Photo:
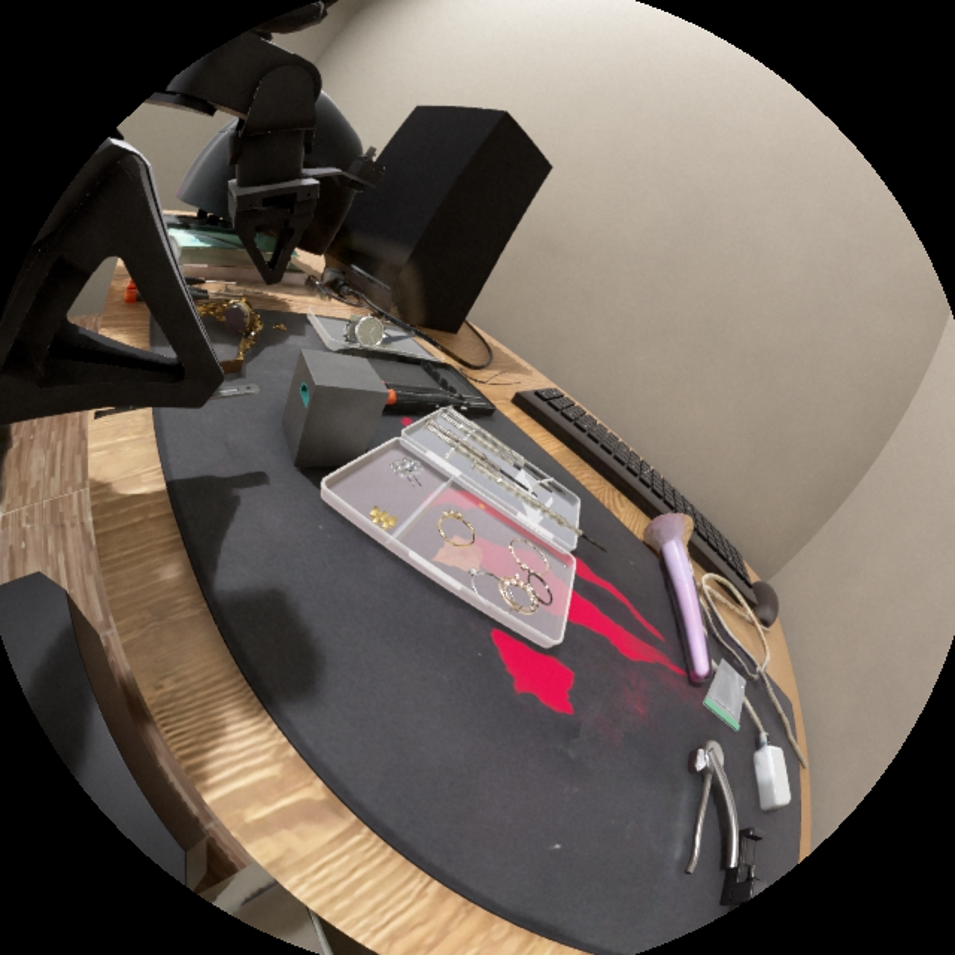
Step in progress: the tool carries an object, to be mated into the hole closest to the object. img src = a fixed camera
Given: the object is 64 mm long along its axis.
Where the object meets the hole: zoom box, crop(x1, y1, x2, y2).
crop(200, 320, 350, 470)
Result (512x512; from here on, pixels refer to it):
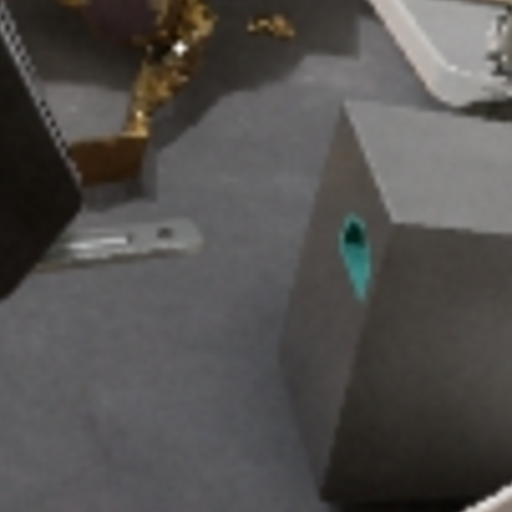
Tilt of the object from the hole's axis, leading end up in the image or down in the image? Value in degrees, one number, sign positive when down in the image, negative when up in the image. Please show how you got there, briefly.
Leading end at (199, 234)
10 mm back along its center line: (116, 243)
If it were straight, that would be at (114, 229)
The difference has a component of 14.0 px down in the image
At about 9.41 px/mm, that's 14.0 / 9.41 = 1.5 mm
Its rear end leans asin(1.5 / 10) = 9° that way, so its leading end points up in the image
Final answer: -9
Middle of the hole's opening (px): (356, 248)
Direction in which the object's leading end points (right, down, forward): [0.60, -0.21, 0.77]
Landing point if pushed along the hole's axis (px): (361, 245)
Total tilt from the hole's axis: 11°
